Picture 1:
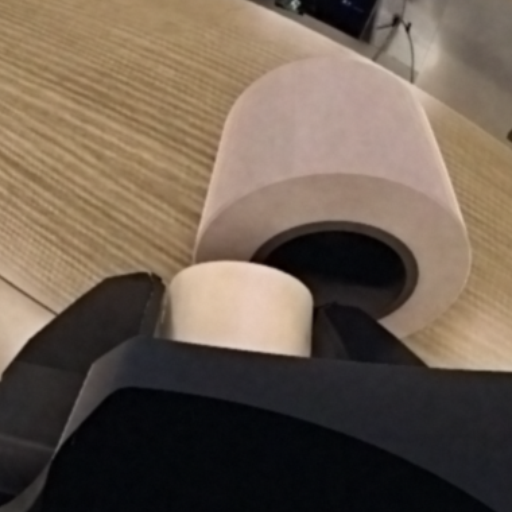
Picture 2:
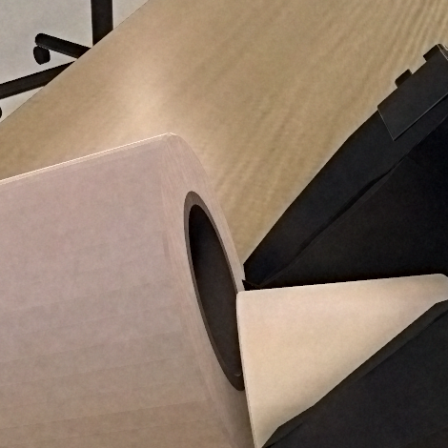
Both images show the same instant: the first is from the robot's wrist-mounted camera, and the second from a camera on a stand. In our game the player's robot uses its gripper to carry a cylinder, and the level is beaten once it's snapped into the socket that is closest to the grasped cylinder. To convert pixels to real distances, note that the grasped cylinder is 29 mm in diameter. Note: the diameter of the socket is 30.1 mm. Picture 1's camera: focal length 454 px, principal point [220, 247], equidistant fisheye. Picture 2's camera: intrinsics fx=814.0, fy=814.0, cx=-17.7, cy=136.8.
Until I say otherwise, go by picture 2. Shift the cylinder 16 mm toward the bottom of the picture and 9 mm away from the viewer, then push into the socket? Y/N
No. That move goes the wrong way. Tilt the cylinder's back end 6° toward the top of the picture and 7° toward the viewer, pivoting on its leading end. Shift the cylinder 16 mm toward the top of the picture and 9 mm away from the viewer. Then push it straight in.
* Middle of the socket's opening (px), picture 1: [332, 282]
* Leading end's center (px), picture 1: [241, 296]
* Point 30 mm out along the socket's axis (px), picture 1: [331, 425]
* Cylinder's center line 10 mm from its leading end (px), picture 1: [235, 342]
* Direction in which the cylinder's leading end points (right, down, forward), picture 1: [0.13, -0.84, 0.53]
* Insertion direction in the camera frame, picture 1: [0.14, -0.74, 0.66]
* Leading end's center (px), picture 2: [250, 384]
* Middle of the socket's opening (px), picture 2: [217, 287]
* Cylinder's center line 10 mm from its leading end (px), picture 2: [317, 380]
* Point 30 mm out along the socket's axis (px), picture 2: [402, 251]
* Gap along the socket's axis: 3 mm
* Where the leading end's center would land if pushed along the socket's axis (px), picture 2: [230, 387]
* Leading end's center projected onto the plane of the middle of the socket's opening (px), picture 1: [242, 284]

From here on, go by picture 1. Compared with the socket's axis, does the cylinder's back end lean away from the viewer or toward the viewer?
Away

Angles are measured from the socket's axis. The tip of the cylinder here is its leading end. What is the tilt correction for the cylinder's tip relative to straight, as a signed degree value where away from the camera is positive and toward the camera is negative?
+9°
